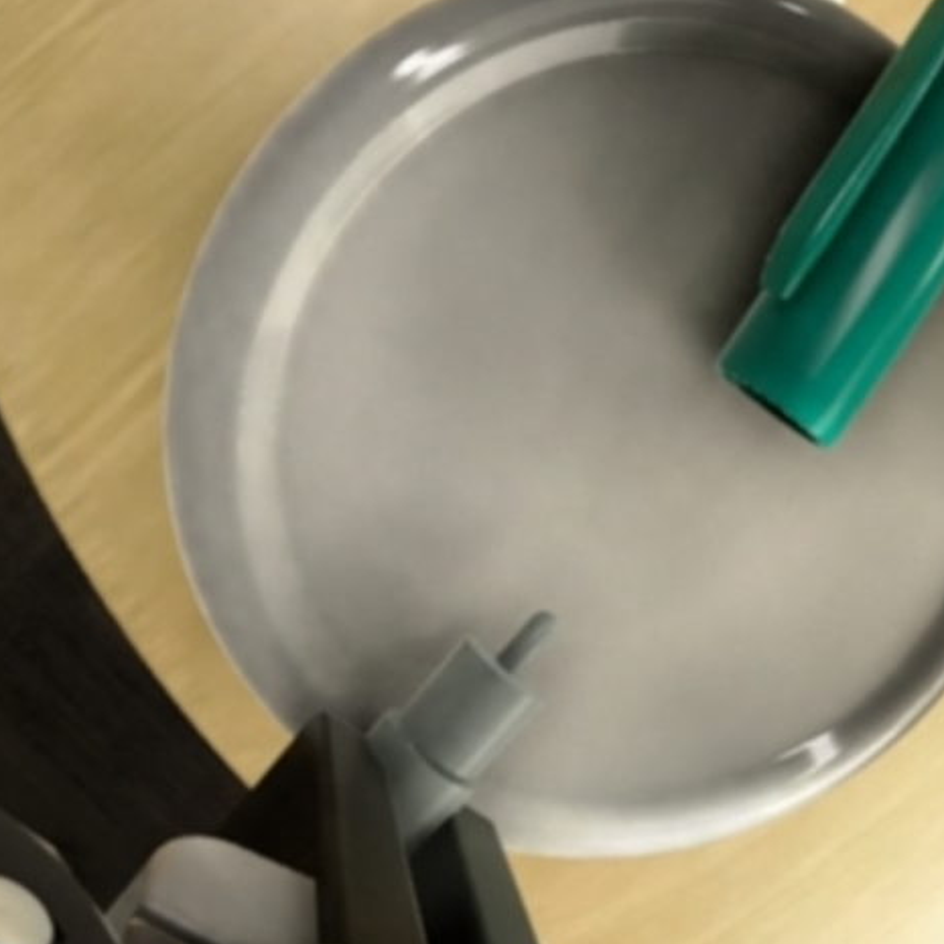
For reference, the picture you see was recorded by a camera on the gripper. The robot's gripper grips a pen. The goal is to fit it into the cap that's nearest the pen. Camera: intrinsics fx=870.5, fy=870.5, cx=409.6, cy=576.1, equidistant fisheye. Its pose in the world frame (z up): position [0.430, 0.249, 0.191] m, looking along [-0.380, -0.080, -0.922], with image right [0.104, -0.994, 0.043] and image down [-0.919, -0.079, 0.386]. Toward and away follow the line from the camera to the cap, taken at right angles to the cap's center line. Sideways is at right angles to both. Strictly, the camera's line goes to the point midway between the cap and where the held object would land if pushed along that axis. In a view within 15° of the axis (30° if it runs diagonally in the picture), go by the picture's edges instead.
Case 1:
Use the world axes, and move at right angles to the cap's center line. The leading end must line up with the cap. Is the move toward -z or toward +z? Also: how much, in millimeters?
+z, 1.9 mm

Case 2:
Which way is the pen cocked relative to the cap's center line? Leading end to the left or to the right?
right

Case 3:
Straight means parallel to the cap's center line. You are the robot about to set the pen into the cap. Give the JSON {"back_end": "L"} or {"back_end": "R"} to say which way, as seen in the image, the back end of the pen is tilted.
{"back_end": "L"}

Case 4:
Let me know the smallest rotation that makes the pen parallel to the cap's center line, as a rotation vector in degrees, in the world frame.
[-4, -7, 8]

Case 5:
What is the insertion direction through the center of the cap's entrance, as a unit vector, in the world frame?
[0.89, -0.45, 0.01]

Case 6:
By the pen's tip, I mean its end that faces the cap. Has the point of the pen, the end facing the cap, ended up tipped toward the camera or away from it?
Away from it

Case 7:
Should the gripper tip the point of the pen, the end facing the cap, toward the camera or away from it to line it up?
Toward the camera

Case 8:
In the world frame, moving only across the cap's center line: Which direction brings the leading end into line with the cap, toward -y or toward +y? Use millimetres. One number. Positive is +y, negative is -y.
-3.9

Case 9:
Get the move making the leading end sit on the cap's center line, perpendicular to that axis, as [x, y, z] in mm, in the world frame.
[-2.0, -3.9, 1.9]
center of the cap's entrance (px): (771, 408)
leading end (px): (553, 613)
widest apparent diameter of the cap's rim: 125 px
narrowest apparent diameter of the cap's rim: 10 px
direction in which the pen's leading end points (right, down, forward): [0.63, -0.76, -0.15]
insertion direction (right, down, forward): [0.54, -0.78, -0.31]

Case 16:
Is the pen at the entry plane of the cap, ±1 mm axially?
no
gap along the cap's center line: 26.4 mm
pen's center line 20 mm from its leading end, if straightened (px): (433, 769)
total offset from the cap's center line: 4.8 mm
